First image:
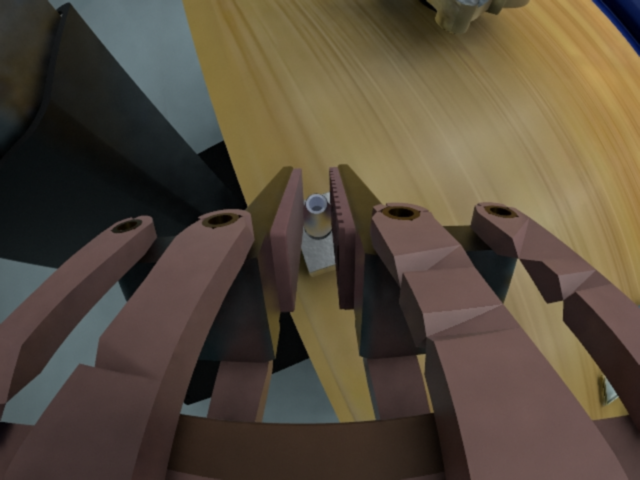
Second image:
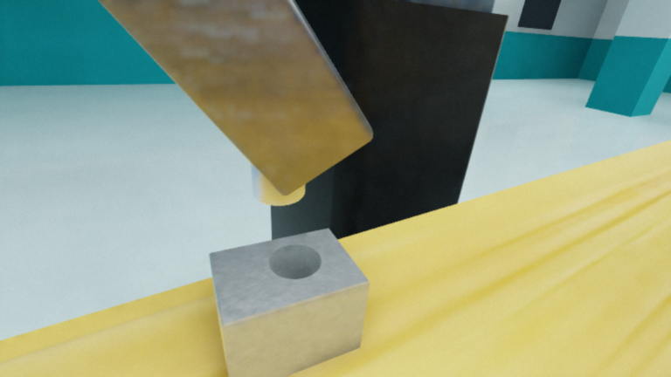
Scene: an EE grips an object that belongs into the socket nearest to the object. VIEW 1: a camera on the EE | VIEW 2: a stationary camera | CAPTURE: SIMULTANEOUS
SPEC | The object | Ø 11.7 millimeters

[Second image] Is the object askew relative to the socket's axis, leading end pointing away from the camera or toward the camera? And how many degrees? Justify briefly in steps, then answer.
Leading end at (279,193)
10 mm back along its center line: (278,152)
If it were straight, that would be at (278,151)
The difference has a component of 0.3 px toward the camera
At about 1.67 px/mm, that's 0.3 / 1.67 = 0.2 mm
Its rear end leans asin(0.2 / 10) = 1° that way, so its leading end points away from the camera
=> 1° away

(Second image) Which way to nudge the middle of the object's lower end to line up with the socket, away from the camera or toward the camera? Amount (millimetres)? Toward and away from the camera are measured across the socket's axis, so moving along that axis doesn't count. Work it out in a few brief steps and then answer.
The second image: leading end at (279,193), socket at (295,260)
The first image: leading end at (318,223), socket at (318,225)
Let g be the gap along the axis, d the offset away from the second image's camera, and s the offset to the right in the second image
s ≈ -3.9 mm
In the second image it looks 15.2 mm out along the axis: 0.77 g + 0.64 d + 0.02 s = 15.2
In the first image it looks 0.1 mm across the axis (right is positive): -0.99 d + 0.15 s = 0.1
Solving: g = 20.4 mm, d = -0.7 mm
=> 0.7 mm away

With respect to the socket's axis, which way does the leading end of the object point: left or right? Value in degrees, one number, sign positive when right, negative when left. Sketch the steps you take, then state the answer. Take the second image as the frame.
Leading end at (279,193)
10 mm back along its center line: (278,152)
If it were straight, that would be at (278,151)
The difference has a component of 0.2 px right
At about 4.74 px/mm, that's 0.2 / 4.74 = 0.0 mm
Its rear end leans asin(0.0 / 10) = 0° that way
=> 0

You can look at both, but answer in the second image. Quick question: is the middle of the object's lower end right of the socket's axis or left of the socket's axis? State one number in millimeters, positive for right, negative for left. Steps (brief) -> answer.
Leading end at (279,193), socket at (295,260)
Gap along the axis ≈ 20.5 mm
Pushed straight in, it lands at (280,263)
Its miss has a component of 15.1 px left
Scale that way ≈ 3.9 px/mm
Offset = 15.1 / 3.9 = 3.9 mm
=> -3.9
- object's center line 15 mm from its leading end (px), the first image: (317,212)
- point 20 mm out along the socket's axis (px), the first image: (316,214)
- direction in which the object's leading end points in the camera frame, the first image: [0.02, 0.19, 0.98]
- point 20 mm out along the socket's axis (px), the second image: (296,193)
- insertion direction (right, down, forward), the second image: [-0.06, 0.89, 0.45]
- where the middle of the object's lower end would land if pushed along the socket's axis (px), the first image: (319,233)

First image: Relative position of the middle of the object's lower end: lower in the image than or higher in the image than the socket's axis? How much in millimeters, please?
3.9 mm lower
